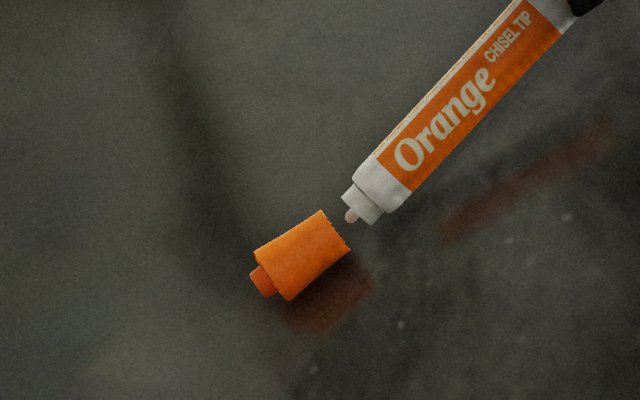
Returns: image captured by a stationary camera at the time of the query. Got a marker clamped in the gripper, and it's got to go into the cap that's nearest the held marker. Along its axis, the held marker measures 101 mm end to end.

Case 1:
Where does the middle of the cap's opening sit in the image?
(335, 230)
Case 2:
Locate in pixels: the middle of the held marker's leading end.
(346, 221)
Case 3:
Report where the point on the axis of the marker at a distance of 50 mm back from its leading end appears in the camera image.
(462, 98)
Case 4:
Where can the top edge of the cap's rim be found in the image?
(322, 211)
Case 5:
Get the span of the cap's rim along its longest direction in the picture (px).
45 px
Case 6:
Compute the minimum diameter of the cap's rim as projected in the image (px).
1 px
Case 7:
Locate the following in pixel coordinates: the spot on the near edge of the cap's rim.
(335, 230)
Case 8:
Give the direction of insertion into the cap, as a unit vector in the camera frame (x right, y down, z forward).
[-0.81, 0.59, 0.01]
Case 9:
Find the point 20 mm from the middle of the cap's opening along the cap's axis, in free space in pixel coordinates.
(389, 190)
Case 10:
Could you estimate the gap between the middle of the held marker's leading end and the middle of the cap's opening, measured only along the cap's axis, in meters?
0.0042 m
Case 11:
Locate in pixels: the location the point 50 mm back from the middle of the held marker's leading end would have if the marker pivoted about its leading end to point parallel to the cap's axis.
(482, 122)
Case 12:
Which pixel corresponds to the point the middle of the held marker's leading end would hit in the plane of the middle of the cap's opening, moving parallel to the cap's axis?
(335, 229)
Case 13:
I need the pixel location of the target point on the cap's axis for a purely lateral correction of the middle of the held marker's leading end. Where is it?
(347, 221)
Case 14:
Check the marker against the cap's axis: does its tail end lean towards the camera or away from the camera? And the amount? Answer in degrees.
towards, 5°
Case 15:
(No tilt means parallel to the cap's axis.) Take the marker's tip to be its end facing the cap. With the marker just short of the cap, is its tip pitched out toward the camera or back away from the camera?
Back away from the camera
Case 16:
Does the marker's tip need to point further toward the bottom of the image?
No
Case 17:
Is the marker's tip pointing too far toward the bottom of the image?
Yes
